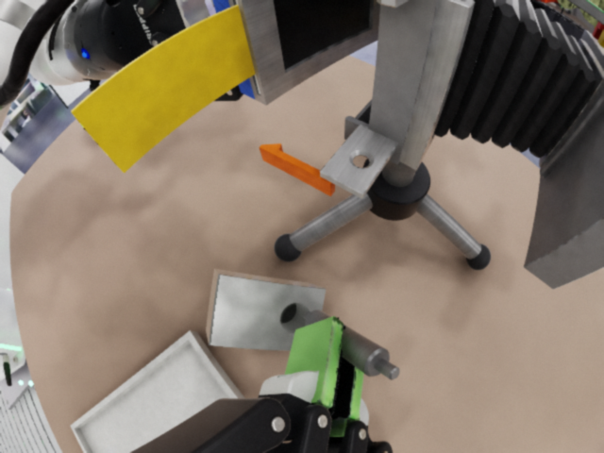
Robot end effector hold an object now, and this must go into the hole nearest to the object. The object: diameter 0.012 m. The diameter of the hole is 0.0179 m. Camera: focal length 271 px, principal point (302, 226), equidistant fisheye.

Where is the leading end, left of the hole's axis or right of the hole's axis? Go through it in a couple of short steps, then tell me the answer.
Leading end at (307, 314), hole at (295, 318)
Gap along the axis ≈ 4.9 mm
Pushed straight in, it lands at (303, 312)
Its miss has a component of 7.8 px right
Scale that way ≈ 1.68 px/mm
Offset = 7.8 / 1.68 = 4.6 mm
Final answer: Right
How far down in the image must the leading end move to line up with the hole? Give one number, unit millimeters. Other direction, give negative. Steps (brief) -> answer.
Leading end at (307, 314), hole at (295, 318)
Gap along the axis ≈ 4.9 mm
Pushed straight in, it lands at (303, 312)
Its miss has a component of 5.2 px up in the image
Scale that way ≈ 1.71 px/mm
Offset = 5.2 / 1.71 = 3.0 mm
Final answer: 3.0
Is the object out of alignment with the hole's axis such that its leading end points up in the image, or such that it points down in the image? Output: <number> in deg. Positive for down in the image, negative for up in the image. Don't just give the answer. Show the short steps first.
Leading end at (307, 314)
50 mm back along its center line: (362, 353)
If it were straight, that would be at (360, 344)
The difference has a component of 9.8 px down in the image
At about 2.32 px/mm, that's 9.8 / 2.32 = 4.2 mm
Its back end leans asin(4.2 / 50) = 5° that way, so its leading end points up in the image
Final answer: -5
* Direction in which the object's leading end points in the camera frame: [-0.42, -0.04, 0.91]
